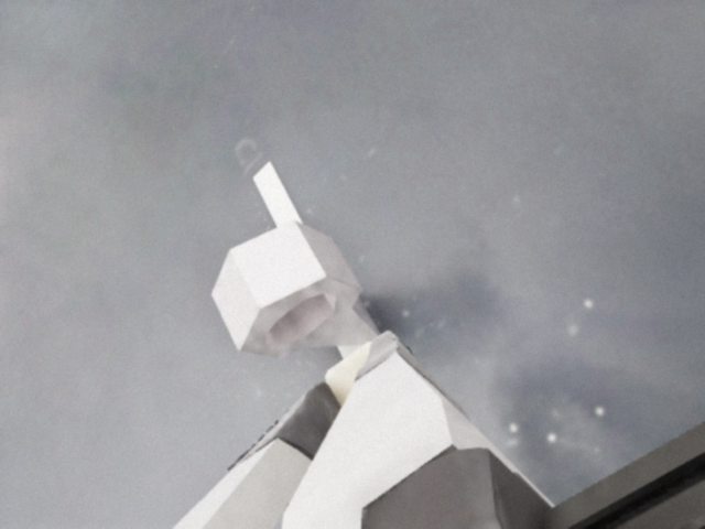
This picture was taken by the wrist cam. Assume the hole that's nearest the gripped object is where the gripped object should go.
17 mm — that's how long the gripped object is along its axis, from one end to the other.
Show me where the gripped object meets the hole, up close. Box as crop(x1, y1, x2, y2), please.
crop(230, 190, 450, 410)
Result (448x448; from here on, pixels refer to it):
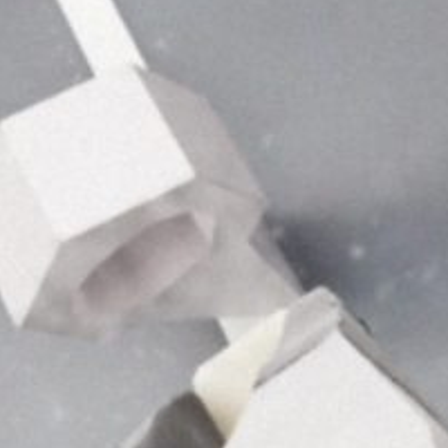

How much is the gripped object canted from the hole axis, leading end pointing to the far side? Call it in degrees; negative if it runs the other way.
-13

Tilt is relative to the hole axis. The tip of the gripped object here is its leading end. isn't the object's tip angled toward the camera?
yes

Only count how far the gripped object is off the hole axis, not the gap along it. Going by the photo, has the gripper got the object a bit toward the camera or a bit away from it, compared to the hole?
A bit toward the camera, 5 mm.

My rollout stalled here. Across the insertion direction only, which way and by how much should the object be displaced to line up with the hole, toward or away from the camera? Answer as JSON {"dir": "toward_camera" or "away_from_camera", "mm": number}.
{"dir": "away_from_camera", "mm": 5}

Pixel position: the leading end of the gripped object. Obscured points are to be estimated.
x=245, y=338

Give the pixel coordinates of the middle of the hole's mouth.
x=145, y=266

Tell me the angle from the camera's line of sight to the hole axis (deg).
63°

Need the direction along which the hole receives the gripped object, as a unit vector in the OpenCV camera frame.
[-0.46, -0.75, 0.48]

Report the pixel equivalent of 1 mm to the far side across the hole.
3.8

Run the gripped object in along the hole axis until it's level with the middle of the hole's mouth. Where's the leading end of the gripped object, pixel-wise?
x=182, y=225
